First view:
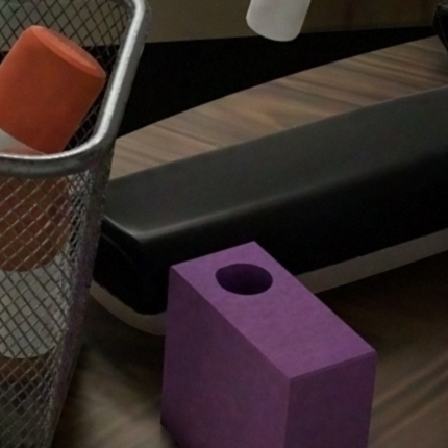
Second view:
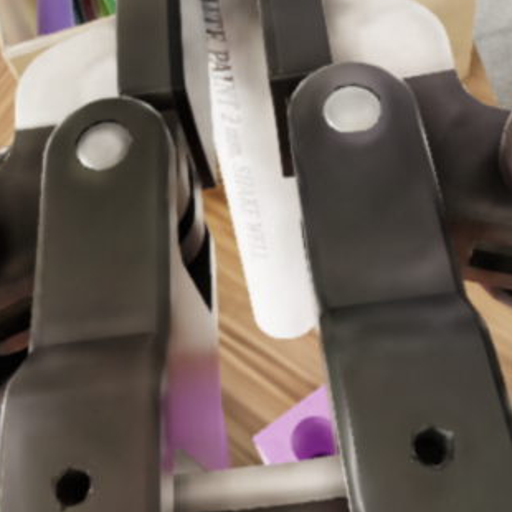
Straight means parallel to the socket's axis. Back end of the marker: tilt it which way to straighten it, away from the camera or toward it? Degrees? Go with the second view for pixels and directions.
Toward the camera, 12.3°

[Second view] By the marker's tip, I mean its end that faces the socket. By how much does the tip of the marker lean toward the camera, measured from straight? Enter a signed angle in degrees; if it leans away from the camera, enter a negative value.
12.3°

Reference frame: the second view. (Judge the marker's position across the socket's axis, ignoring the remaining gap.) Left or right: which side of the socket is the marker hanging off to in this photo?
right

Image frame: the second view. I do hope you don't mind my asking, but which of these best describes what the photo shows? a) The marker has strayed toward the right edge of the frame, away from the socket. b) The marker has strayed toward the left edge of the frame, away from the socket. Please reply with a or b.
a

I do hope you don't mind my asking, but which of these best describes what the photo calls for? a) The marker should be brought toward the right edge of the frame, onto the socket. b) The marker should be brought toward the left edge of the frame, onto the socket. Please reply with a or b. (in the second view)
b

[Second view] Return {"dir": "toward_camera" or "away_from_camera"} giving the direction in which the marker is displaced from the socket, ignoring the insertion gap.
{"dir": "away_from_camera"}

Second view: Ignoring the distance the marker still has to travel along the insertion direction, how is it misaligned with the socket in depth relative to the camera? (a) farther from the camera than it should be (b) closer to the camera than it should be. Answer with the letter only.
a

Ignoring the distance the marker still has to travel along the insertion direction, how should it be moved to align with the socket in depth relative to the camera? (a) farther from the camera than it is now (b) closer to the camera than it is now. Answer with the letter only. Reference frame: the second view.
b
